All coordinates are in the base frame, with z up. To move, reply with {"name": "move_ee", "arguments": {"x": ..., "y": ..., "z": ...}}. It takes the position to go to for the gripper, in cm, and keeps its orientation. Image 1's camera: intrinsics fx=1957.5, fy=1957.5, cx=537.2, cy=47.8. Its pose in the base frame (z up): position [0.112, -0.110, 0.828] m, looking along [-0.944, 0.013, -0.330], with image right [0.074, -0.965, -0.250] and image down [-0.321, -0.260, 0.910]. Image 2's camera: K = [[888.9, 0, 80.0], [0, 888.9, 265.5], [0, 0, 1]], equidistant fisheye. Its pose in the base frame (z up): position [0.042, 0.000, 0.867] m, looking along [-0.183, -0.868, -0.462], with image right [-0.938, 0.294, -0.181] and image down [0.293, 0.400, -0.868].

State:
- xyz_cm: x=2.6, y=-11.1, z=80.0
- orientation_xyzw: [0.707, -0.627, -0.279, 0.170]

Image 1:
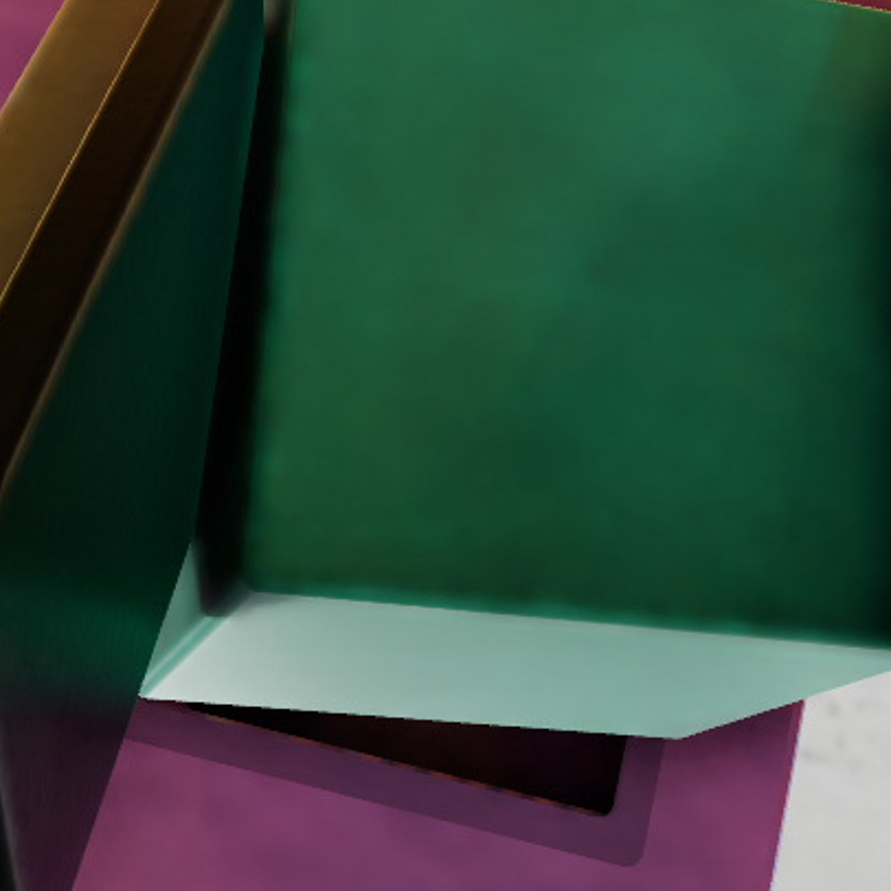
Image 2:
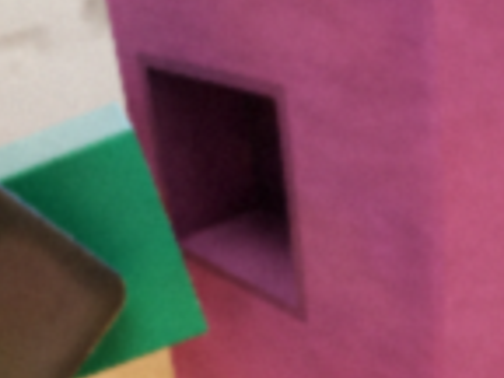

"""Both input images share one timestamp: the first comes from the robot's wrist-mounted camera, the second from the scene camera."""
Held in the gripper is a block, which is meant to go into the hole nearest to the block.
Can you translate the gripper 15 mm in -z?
{"name": "move_ee", "arguments": {"x": 2.6, "y": -11.1, "z": 78.5}}
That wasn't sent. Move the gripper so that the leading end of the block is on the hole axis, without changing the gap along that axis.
{"name": "move_ee", "arguments": {"x": 2.6, "y": -10.9, "z": 80.2}}
